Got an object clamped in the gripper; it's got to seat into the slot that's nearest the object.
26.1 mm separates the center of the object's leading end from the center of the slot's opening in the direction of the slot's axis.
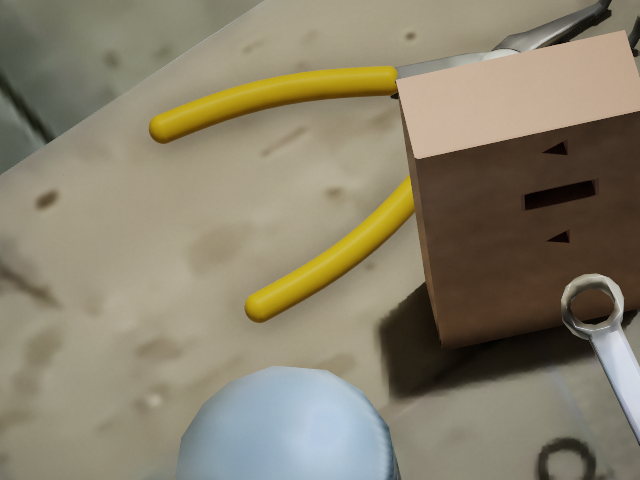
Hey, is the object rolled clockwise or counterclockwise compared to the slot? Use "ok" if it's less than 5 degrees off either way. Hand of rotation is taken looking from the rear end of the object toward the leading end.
ok
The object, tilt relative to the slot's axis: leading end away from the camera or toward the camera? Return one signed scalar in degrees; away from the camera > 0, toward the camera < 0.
-9
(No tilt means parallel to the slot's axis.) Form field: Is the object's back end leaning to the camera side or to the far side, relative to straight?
The back end leans 9° to the far side.
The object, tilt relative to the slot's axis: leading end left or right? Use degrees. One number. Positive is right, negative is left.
-9
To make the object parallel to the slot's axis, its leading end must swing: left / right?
right
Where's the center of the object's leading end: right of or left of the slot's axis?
left
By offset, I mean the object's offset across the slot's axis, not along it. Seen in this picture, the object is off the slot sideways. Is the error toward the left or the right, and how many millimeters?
Toward the left, 1 mm
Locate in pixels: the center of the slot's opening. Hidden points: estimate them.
(560, 195)
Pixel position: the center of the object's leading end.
(579, 279)
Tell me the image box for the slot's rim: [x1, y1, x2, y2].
[524, 179, 595, 210]
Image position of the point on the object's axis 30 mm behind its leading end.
(627, 379)
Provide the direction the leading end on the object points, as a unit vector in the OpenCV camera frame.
[-0.37, -0.85, 0.37]
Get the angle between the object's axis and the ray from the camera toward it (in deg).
72 degrees
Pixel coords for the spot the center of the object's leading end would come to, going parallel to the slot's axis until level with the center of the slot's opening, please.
(556, 196)
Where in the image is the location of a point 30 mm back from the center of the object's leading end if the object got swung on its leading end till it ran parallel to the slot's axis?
(607, 380)
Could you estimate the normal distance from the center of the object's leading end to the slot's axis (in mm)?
1 mm
